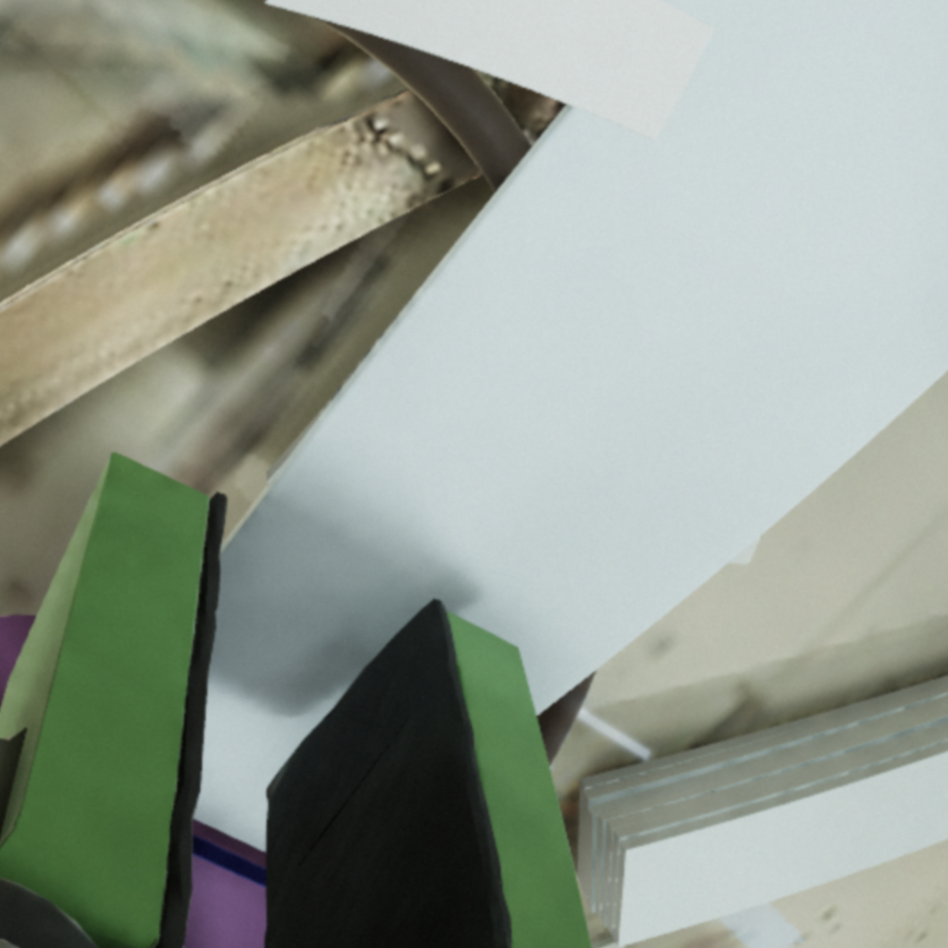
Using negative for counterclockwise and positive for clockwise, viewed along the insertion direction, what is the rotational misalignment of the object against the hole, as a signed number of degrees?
+7°
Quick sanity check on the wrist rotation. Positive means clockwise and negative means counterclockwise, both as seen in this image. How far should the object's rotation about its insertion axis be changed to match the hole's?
-7°
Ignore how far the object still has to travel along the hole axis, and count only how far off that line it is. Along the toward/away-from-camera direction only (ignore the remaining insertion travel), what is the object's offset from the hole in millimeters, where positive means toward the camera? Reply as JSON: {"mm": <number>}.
{"mm": -2.1}
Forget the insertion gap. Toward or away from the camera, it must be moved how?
Toward the camera
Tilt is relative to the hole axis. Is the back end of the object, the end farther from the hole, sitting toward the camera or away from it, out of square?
Toward the camera
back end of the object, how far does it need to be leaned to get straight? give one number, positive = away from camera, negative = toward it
+17°
